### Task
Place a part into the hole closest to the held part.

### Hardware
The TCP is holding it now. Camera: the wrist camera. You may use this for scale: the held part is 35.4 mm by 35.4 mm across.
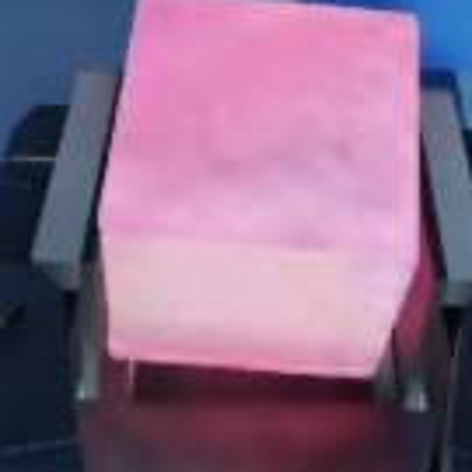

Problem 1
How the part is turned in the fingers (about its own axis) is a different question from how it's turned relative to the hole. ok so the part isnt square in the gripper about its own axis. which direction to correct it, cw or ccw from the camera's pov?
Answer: ccw
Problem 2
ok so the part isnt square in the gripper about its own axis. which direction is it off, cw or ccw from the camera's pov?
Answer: cw
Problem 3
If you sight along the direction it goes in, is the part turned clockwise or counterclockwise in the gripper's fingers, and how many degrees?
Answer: Clockwise, 3 degrees
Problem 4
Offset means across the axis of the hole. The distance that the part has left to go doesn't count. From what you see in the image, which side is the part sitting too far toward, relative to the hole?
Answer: The left
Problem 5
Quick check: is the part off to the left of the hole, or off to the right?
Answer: It's off to the left.
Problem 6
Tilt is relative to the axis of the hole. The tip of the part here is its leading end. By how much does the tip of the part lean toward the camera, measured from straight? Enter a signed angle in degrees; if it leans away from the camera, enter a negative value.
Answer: -10°
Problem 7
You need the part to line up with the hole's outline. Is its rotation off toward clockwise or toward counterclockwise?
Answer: It's off toward clockwise.
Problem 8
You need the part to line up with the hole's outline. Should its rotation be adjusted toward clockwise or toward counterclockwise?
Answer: It should be adjusted toward counterclockwise.
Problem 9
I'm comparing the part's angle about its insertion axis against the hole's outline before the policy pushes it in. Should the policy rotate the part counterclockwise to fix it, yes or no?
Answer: Yes.
